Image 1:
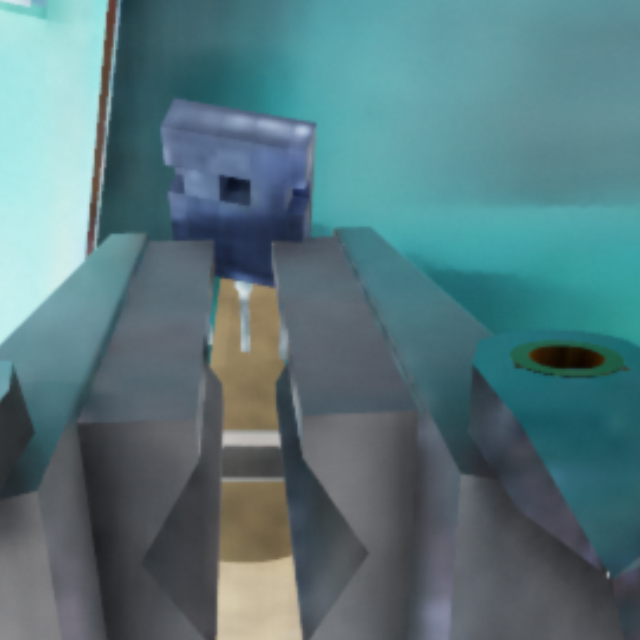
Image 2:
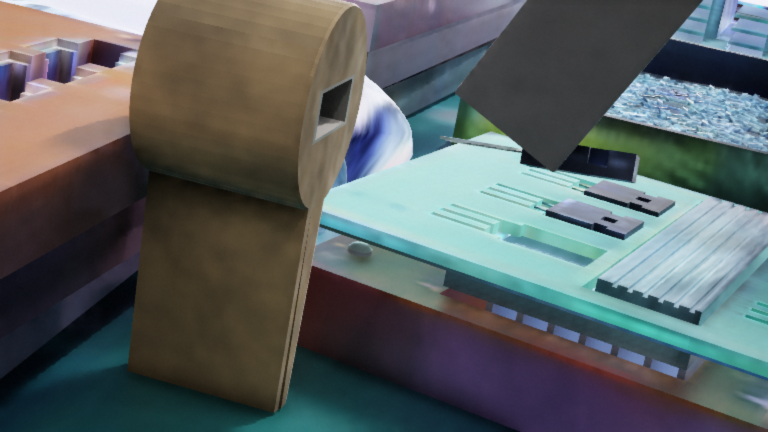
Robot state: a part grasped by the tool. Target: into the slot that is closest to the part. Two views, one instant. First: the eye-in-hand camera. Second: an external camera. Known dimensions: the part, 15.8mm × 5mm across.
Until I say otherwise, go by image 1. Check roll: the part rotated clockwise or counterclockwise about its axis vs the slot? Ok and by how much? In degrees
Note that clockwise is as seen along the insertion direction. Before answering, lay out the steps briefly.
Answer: Across its leading end, its midline runs from (205, 342) to (287, 358)
Matched to the slot, that would run from (203, 350) to (288, 350)
So it's rolled about 14° clockwise
So: clockwise, 14 degrees
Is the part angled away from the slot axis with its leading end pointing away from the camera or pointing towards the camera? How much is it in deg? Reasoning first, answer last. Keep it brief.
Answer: Leading end at (245, 350)
30 mm back along its center line: (240, 175)
If it were straight, that would be at (241, 162)
The difference has a component of 12.2 px towards the camera
At about 5.3 px/mm, that's 12.2 / 5.3 = 2.3 mm
Its rear end leans asin(2.3 / 30) = 4° that way, so its leading end points away from the camera
So: away, 4 degrees
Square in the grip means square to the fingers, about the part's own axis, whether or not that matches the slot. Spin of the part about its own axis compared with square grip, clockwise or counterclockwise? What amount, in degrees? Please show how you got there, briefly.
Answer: Across its leading end, its midline runs from (205, 342) to (287, 358)
Square in the fingers, that would run from (203, 351) to (288, 349)
So it's rolled about 16° clockwise
So: clockwise, 16 degrees
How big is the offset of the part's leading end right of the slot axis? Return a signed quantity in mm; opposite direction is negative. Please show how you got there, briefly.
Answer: Leading end at (245, 350), slot at (246, 455)
Gap along the axis ≈ 22.8 mm
Pushed straight in, it lands at (248, 451)
Its miss has a component of 1.8 px right
Scale that way ≈ 6.23 px/mm
Offset = 1.8 / 6.23 = 0.3 mm
So: 0.3
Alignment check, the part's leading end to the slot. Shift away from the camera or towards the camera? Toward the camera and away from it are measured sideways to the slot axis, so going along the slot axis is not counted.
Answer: towards
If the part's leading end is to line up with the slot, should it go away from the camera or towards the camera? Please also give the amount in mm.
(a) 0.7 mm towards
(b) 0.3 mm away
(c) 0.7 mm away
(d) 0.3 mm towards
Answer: a
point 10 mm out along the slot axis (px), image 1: (245, 414)
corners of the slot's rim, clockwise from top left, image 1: (185, 433), (307, 433), (309, 477), (182, 478)
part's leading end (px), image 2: (445, 138)
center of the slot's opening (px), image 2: (334, 108)
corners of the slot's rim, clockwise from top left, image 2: (323, 93), (352, 78), (344, 121), (315, 140)
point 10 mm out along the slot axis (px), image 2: (383, 119)
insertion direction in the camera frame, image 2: [-0.95, -0.24, 0.20]
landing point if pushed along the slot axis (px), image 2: (333, 112)
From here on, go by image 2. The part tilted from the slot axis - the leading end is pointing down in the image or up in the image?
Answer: down
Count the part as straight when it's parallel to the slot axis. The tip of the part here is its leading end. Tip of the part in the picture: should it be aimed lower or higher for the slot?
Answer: higher
